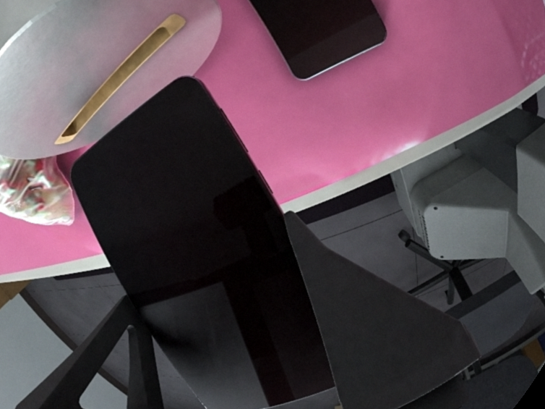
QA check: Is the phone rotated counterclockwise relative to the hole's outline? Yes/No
No
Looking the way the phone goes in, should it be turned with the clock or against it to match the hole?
Against it
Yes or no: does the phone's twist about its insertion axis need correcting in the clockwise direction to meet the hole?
No
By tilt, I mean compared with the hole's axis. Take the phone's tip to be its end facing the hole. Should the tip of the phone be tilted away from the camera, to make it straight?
No
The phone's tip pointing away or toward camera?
away
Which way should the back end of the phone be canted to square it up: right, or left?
It should be canted right.
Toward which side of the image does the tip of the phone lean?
Right
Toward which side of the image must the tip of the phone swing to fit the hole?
Left
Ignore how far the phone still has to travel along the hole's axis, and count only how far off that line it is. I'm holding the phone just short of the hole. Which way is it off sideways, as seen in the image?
Left.
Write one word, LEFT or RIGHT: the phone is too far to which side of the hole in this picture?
LEFT
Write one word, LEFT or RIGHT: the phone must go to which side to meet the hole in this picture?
RIGHT
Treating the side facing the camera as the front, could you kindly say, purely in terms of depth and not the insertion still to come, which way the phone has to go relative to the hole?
Toward the back
